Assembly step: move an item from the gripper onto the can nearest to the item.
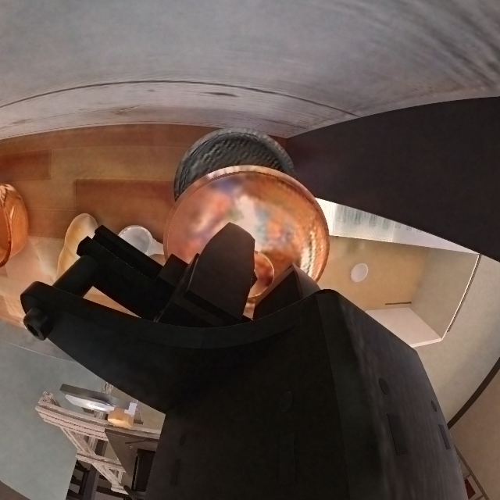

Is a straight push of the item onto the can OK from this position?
Not yet. Swing the item's rear end 5° right and 3° toward the top of the picture, pivoting on its leading end. Shift the item 3.5 mm left and 28.5 mm toward the top of the picture. Then push it straight on.
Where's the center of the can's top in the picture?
[236, 190]
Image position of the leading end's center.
[246, 252]
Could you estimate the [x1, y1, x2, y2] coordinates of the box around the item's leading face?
[163, 164, 328, 318]
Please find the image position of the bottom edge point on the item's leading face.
[247, 318]
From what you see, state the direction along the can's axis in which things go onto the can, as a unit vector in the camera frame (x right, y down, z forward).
[-0.11, -0.35, 0.93]
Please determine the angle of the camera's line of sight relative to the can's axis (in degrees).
7
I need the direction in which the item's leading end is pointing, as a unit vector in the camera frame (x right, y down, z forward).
[-0.03, -0.40, 0.91]
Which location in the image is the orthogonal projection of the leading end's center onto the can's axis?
[238, 194]
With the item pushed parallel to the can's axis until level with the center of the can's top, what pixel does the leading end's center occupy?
[243, 241]
